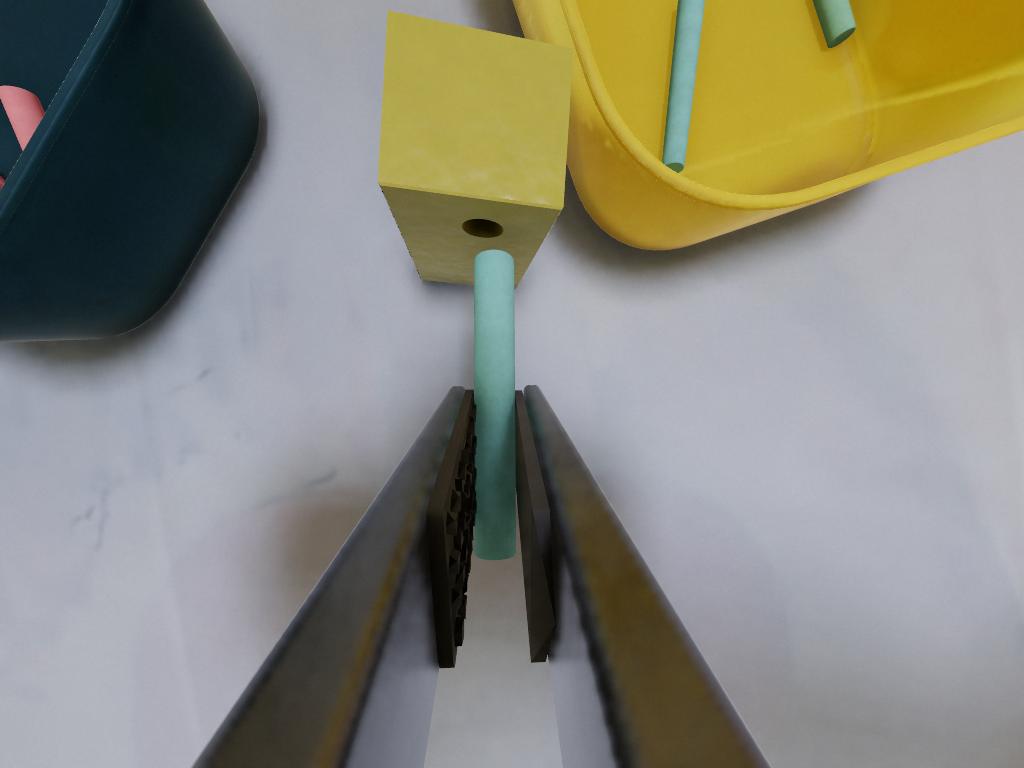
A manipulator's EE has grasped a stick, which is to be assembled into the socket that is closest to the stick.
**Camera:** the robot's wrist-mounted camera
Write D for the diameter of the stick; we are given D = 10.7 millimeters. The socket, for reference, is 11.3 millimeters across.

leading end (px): [494, 260]
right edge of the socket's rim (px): [503, 231]
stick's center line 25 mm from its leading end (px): [494, 349]
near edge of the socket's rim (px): [482, 219]
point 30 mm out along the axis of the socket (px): [476, 338]
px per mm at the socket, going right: 3.7
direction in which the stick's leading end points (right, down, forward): [-0.02, -0.98, 0.21]
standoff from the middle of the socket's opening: 9.0 mm
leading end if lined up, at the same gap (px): [480, 261]
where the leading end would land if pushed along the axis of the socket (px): [496, 227]

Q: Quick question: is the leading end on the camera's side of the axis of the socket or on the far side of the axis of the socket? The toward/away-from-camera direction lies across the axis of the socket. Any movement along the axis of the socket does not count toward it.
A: camera's side

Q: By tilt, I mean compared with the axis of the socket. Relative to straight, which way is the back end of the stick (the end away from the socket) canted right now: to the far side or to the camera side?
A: Camera side

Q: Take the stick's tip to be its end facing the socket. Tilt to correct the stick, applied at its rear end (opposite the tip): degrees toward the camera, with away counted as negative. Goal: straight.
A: -13°

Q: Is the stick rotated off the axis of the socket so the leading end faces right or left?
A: left

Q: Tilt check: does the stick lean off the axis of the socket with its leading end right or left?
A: left
